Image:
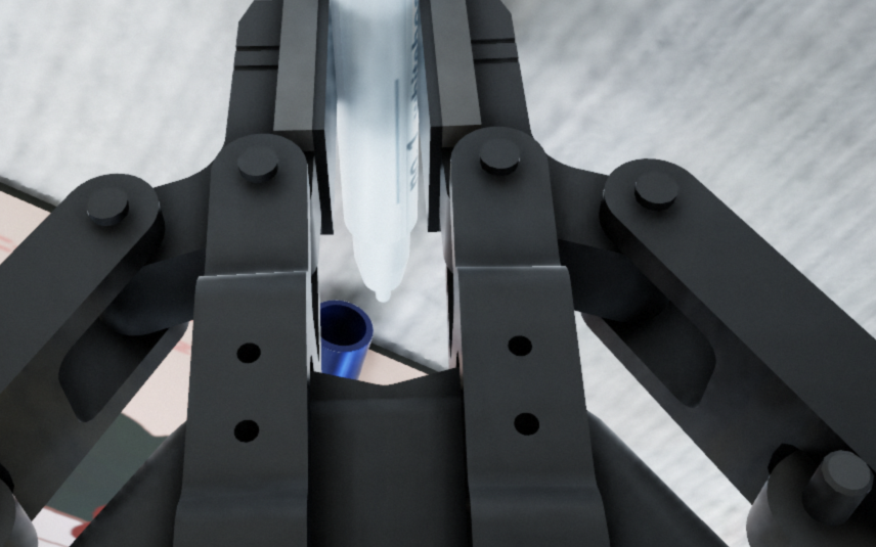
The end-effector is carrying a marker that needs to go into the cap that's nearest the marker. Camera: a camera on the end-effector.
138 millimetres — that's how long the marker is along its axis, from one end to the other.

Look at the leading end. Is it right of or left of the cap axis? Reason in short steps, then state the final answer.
Leading end at (383, 296), cap at (340, 324)
Gap along the axis ≈ 14.5 mm
Pushed straight in, it lands at (369, 341)
Its miss has a component of 32.3 px right
Scale that way ≈ 4.65 px/mm
Offset = 32.3 / 4.65 = 6.9 mm
So: Right
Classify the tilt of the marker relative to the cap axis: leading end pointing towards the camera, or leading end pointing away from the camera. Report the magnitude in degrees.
Away, 11 degrees
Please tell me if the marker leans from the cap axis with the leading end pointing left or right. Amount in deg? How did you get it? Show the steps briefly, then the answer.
Leading end at (383, 296)
50 mm back along its center line: (377, 128)
If it were straight, that would be at (442, 105)
The difference has a component of 55.3 px left
At about 5.82 px/mm, that's 55.3 / 5.82 = 9.5 mm
Its tail end leans asin(9.5 / 50) = 11° that way, so its leading end points right
So: Right, 11 degrees
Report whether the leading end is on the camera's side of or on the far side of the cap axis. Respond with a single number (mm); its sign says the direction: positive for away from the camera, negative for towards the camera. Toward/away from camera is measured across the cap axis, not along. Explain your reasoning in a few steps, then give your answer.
Leading end at (383, 296), cap at (340, 324)
Gap along the axis ≈ 14.5 mm
Pushed straight in, it lands at (369, 341)
Its miss has a component of 7.6 px towards the camera
Scale that way ≈ 3.47 px/mm
Offset = 7.6 / 3.47 = 2.2 mm
So: -2.2
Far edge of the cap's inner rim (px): (346, 306)
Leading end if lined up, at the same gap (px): (352, 279)
